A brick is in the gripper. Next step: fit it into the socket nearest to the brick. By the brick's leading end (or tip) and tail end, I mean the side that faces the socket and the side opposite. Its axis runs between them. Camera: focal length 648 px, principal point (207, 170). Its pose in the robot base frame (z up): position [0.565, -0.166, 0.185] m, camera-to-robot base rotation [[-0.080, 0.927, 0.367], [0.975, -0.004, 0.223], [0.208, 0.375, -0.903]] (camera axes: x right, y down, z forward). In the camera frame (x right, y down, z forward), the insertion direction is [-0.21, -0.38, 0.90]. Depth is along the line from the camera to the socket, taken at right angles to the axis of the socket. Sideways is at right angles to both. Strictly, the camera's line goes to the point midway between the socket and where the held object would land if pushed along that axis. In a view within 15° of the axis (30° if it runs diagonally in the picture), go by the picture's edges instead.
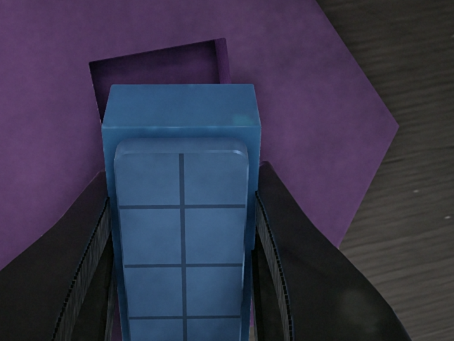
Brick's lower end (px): (184, 199)
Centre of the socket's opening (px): (178, 173)
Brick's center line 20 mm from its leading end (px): (184, 252)
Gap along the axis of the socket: 10 mm
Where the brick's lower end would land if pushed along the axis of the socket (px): (178, 184)
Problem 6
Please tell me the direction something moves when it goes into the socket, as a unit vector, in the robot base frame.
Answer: [0.00, 0.00, -1.00]
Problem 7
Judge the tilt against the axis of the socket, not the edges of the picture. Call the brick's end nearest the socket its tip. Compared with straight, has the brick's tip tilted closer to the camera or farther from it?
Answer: Closer to the camera.
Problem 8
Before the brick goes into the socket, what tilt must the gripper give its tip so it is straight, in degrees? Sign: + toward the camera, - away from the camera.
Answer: -7°
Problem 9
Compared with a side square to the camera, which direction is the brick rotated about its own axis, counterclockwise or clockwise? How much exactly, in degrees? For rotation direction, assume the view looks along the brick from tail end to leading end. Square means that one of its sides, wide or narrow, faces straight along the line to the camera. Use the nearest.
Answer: Counterclockwise, 1°
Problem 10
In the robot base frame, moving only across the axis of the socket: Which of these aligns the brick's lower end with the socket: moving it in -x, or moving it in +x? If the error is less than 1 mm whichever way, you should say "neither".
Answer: -x
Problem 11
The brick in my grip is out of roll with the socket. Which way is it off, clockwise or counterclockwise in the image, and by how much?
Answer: Clockwise, by 7°.
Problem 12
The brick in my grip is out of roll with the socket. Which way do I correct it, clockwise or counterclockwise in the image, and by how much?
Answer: Counterclockwise, by 7°.
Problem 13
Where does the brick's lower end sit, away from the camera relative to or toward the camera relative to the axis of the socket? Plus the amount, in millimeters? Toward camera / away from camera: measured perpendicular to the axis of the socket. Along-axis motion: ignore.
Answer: Away, 3 mm
